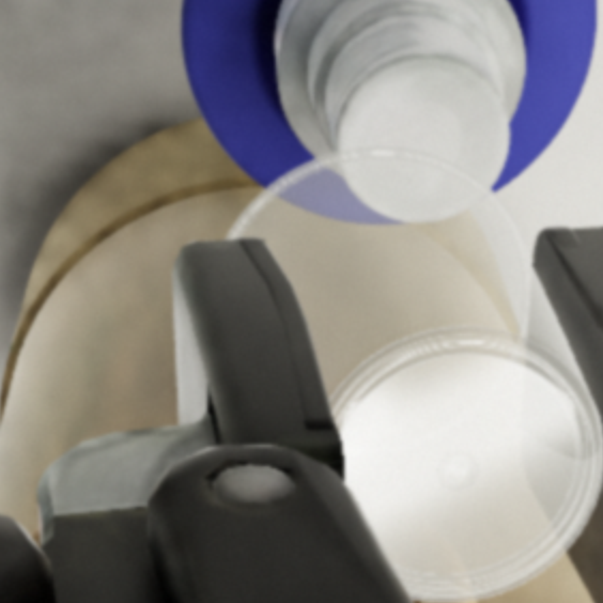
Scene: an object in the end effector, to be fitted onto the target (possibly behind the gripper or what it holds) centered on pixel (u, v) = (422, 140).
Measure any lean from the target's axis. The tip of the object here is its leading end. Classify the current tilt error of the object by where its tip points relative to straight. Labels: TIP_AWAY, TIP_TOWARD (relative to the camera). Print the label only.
TIP_TOWARD

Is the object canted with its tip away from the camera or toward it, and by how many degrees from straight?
Tip toward the camera, 3°

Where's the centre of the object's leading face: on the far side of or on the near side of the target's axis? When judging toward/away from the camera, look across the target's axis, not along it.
Far side

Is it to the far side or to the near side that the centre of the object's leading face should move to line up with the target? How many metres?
Near side, 0.001 m

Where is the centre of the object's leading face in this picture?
(370, 303)

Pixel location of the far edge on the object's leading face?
(403, 447)

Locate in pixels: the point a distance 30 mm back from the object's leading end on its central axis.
(448, 452)

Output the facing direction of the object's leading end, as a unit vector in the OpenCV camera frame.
[-0.05, -0.33, 0.94]

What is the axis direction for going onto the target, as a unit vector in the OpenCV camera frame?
[0.08, -0.32, 0.95]

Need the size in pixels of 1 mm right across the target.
10.2

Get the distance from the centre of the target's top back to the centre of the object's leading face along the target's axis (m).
0.039 m

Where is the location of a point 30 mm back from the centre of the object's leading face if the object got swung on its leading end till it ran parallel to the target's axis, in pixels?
(394, 446)

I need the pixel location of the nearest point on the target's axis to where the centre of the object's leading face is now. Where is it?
(460, 267)
